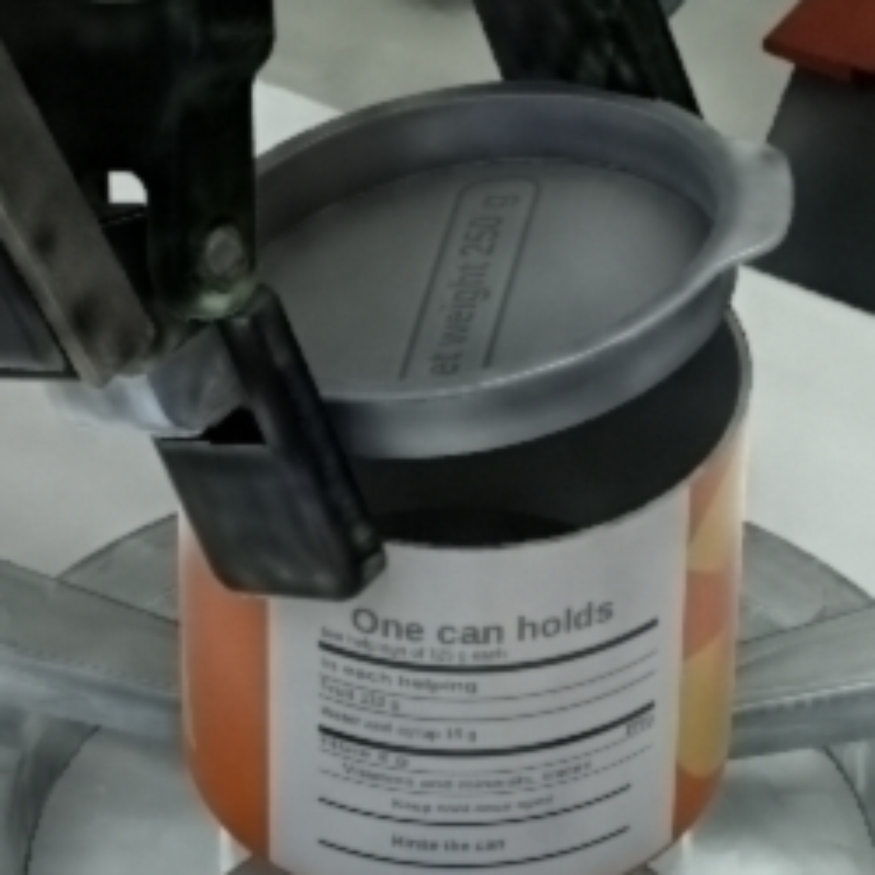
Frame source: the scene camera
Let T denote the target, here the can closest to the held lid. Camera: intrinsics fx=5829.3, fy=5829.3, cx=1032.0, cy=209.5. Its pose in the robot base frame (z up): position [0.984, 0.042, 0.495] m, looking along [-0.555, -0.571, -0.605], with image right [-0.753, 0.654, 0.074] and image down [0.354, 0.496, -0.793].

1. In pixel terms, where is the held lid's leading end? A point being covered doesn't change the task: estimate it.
(469, 304)
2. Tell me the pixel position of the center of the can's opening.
(465, 365)
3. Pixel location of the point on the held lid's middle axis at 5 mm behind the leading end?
(462, 266)
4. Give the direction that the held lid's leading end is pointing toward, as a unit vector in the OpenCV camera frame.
[0.13, 0.85, 0.52]
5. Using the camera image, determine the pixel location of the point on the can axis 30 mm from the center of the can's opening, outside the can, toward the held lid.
(469, 152)
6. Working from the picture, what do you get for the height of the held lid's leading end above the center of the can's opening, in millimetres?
8.1 mm
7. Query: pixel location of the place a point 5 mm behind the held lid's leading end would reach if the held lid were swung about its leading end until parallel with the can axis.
(470, 269)
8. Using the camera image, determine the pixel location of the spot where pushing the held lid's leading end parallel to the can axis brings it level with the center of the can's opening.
(468, 360)
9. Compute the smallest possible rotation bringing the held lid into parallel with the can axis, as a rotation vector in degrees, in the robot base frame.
[-12, -5, 0]
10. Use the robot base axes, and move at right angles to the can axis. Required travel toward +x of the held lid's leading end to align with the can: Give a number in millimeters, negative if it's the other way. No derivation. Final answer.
0.8
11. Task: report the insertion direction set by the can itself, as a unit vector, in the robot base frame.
[0.00, 0.00, -1.00]
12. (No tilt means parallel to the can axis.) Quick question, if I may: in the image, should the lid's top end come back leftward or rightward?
It should come back 11° rightward.
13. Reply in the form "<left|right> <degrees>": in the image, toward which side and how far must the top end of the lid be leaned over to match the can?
right 11
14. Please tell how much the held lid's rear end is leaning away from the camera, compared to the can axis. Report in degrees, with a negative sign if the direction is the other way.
7
